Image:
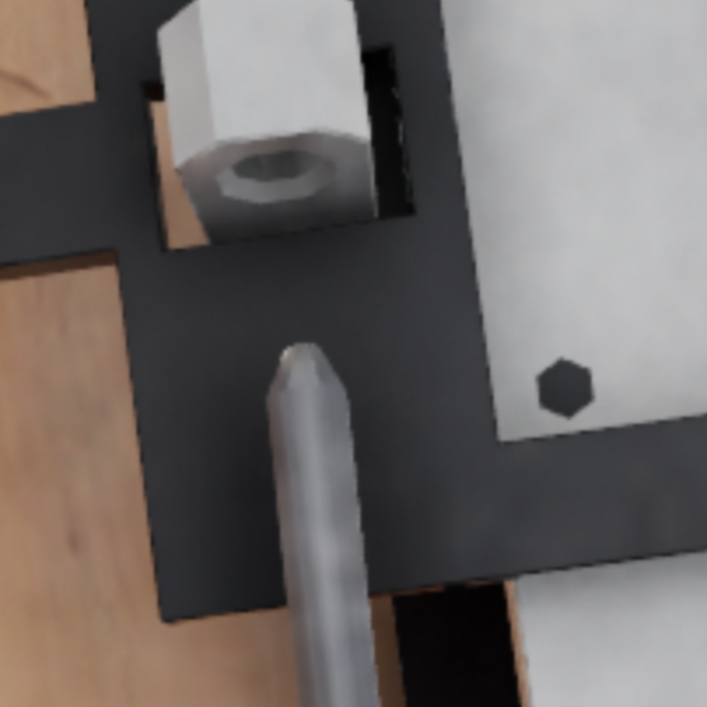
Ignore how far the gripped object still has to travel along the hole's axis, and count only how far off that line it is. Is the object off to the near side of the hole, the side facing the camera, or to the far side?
near
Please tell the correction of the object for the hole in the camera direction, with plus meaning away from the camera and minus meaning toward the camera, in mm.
+8.2 mm
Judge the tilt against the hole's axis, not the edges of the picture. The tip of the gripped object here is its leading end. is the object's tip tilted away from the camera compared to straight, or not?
yes
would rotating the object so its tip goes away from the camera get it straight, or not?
no
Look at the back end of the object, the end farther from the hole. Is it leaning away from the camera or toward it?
Toward it
